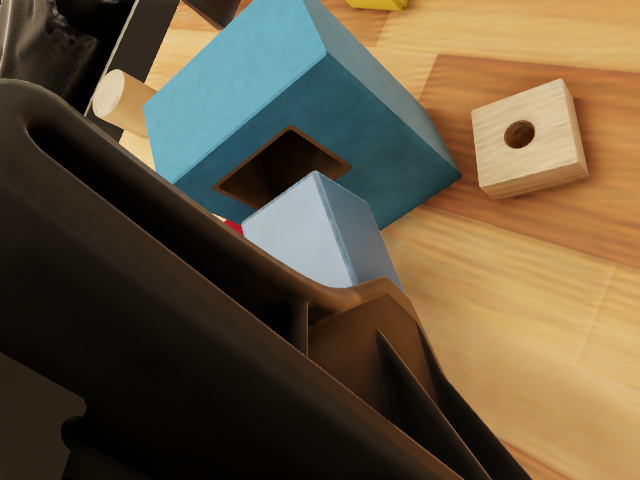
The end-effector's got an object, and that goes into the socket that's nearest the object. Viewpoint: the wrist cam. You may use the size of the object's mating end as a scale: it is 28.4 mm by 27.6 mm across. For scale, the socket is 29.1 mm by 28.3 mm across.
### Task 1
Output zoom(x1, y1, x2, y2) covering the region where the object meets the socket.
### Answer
zoom(160, 30, 450, 320)
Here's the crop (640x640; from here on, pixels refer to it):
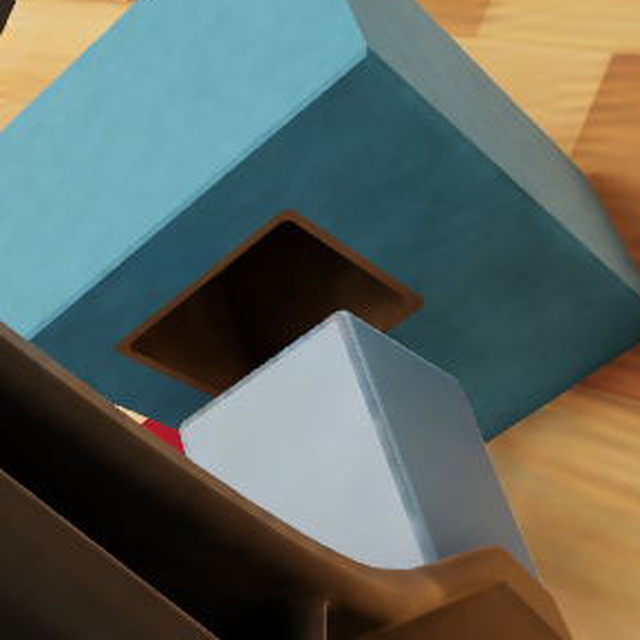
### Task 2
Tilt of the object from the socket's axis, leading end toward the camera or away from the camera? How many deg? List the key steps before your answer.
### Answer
Leading end at (321, 399)
20 mm back along its center line: (365, 529)
If it were straight, that would be at (368, 527)
The difference has a component of 0.7 px away from the camera
At about 3.7 px/mm, that's 0.7 / 3.7 = 0.2 mm
Its rear end leans asin(0.2 / 20) = 1° that way, so its leading end points toward the camera
=> toward, 1 deg
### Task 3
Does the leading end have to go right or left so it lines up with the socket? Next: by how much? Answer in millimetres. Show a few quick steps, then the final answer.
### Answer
Leading end at (321, 399), socket at (275, 324)
Gap along the axis ≈ 12.5 mm
Pushed straight in, it lands at (295, 327)
Its miss has a component of 17.9 px right
Scale that way ≈ 7.39 px/mm
Offset = 17.9 / 7.39 = 2.4 mm
=> left, 2.4 mm
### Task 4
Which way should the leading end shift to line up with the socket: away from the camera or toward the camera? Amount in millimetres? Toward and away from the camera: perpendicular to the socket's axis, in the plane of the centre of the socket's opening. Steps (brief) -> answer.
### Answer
Leading end at (321, 399), socket at (275, 324)
Gap along the axis ≈ 12.5 mm
Pushed straight in, it lands at (295, 327)
Its miss has a component of 8.8 px away from the camera
Scale that way ≈ 4.47 px/mm
Offset = 8.8 / 4.47 = 2.0 mm
=> toward, 2.0 mm
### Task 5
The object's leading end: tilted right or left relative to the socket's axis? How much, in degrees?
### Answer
right, 1 deg
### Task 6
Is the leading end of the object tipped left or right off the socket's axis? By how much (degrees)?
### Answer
right, 1 deg
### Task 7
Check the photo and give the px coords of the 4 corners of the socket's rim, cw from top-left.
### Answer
(125, 347), (286, 217), (415, 304), (265, 413)
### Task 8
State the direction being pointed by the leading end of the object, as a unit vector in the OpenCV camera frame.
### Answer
[-0.28, -0.82, 0.49]
